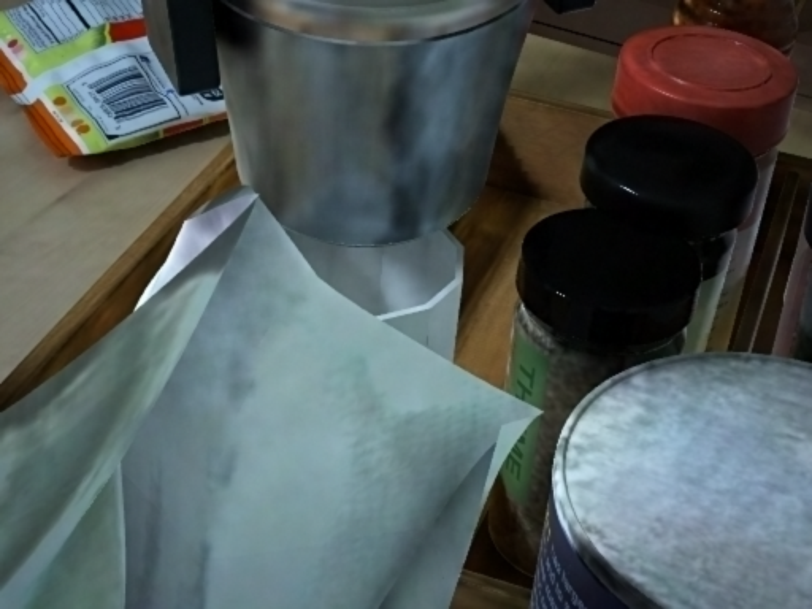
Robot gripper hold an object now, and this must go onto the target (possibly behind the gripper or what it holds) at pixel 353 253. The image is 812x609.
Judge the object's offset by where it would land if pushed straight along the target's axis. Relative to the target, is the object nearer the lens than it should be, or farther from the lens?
Farther

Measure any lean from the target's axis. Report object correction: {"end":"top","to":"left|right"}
{"end":"top","to":"right"}

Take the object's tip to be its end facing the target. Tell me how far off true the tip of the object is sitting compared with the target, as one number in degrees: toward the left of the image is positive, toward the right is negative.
-1.6°

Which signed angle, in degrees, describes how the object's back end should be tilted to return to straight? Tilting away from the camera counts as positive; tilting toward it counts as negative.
+11.3°

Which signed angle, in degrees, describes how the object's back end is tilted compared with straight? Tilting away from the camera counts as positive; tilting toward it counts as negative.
-11.3°
